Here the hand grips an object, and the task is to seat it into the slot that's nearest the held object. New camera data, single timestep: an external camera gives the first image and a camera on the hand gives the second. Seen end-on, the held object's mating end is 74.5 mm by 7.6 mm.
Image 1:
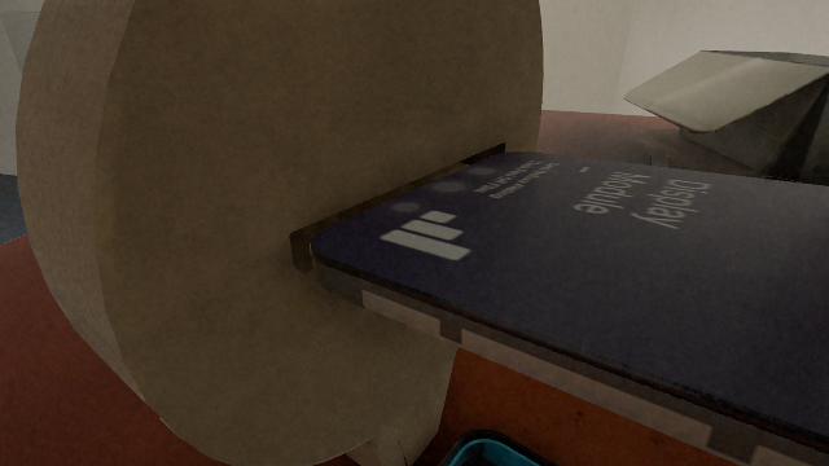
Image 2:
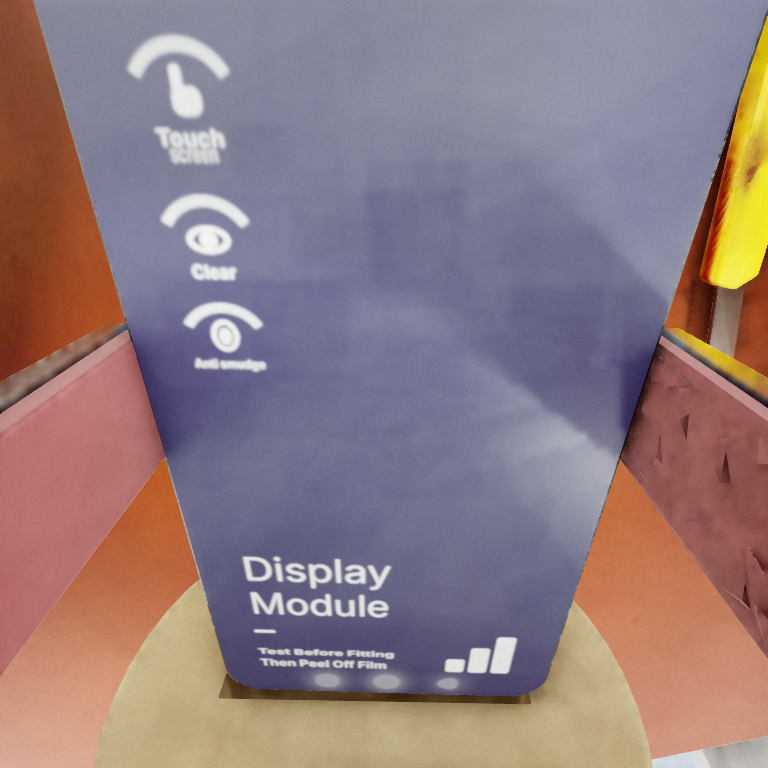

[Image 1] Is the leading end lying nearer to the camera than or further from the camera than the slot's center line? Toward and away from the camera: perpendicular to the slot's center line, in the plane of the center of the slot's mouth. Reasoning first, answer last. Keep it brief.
Image 1: leading end at (429, 198), slot at (427, 192)
Image 2: leading end at (385, 678), slot at (374, 684)
Let g be the gap along the axis, d the offset away from image 1's camera, and s the offset downward in image 1
s ≈ 1.1 mm
In image 1 it looks 0.6 mm out along the axis: 0.85 g + 0.53 d = 0.6
In image 2 it looks 2.6 mm across the axis (right is positive): -0.89 d + 0.46 s = 2.6
Solving: g = 2.2 mm, d = -2.4 mm
Final answer: nearer

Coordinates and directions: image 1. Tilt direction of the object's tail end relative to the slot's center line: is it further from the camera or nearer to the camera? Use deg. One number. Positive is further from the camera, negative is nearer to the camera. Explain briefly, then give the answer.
If it were straight, the object would be seen about 59° from end-on
It's seen about 56° from end-on
Its tail end leans 59 - 56 = 3° nearer to the camera, so its leading end points further from the camera
Final answer: -3

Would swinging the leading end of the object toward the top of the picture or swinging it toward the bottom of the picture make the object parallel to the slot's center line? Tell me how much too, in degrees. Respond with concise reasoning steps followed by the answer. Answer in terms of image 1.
Leading end at (429, 198)
50 mm back along its center line: (700, 254)
If it were straight, that would be at (693, 275)
The difference has a component of 22.2 px toward the top of the picture
At about 6.6 px/mm, that's 22.2 / 6.6 = 3.4 mm
Its tail end leans asin(3.4 / 50) = 4° that way, so its leading end points toward the bottom of the picture
Final answer: up, 4°

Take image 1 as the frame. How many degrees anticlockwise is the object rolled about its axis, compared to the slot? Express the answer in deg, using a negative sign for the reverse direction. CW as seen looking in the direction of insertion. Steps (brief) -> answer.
Across its leading end, its midline runs from (428, 182) to (429, 213)
Matched to the slot, that would run from (428, 182) to (429, 213)
So it's rolled about 0°
Final answer: 0

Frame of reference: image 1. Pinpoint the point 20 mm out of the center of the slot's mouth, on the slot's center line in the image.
(510, 215)

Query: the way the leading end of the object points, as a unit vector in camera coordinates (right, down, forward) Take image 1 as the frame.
[-0.80, -0.21, 0.56]

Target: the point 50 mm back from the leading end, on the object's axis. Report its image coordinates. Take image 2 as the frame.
(388, 539)

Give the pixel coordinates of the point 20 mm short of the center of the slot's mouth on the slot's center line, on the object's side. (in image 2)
(374, 630)

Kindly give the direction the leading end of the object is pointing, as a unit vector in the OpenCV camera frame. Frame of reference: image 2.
[-0.01, 0.85, 0.53]

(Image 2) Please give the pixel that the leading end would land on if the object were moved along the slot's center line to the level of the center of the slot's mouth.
(385, 684)

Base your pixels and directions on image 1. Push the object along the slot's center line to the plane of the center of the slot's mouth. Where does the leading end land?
(420, 195)

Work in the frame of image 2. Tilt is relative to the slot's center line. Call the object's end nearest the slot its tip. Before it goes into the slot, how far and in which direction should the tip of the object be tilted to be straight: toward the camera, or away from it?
4° toward the camera
